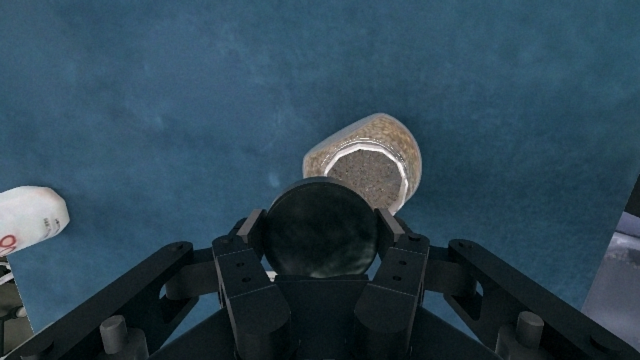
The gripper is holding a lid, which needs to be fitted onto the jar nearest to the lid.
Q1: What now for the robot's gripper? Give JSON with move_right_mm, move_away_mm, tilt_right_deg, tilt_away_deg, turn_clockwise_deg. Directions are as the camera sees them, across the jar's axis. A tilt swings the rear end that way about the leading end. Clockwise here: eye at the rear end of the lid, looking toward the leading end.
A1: {"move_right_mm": 26.4, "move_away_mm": -14.7, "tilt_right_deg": -6, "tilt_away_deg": 4, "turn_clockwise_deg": 0}

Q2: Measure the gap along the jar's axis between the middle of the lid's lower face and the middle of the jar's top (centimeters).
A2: 3.0

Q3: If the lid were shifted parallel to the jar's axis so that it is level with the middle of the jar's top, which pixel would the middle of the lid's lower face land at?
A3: (324, 208)
